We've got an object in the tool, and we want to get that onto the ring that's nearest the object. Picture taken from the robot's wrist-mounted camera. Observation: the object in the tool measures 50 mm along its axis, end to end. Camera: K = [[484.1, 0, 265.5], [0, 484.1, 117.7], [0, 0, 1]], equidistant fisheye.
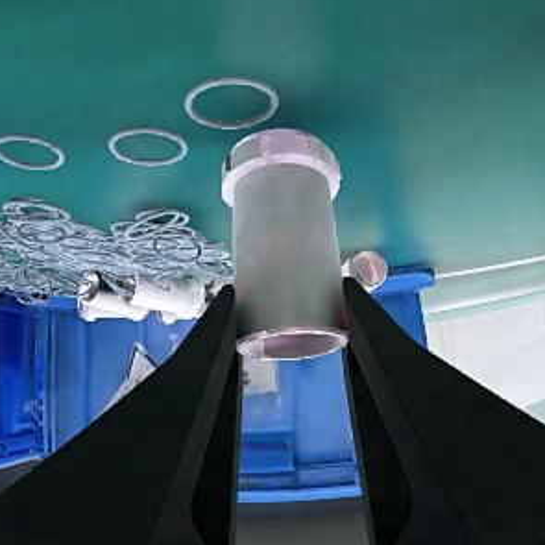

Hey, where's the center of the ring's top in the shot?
(231, 107)
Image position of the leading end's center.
(278, 159)
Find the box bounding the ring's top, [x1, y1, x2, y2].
[184, 80, 278, 129]
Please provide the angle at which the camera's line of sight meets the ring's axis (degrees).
59 degrees
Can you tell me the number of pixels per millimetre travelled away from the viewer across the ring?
2.0
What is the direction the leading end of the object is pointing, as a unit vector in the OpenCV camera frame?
[-0.04, -0.74, 0.67]
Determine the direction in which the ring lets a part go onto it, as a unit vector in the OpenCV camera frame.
[-0.06, -0.87, 0.49]
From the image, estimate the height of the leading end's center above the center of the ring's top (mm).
10.5 mm
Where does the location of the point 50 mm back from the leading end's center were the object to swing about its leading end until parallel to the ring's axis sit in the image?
(293, 352)
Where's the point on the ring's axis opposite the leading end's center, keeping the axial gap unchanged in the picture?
(232, 144)
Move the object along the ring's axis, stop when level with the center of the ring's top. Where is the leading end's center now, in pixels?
(275, 124)
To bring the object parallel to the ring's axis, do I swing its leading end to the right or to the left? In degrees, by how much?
Left, 1 degree
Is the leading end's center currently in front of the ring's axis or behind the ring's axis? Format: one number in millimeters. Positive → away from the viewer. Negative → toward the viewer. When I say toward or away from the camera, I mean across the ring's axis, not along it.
+10.8
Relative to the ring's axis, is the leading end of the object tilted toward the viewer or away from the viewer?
Away
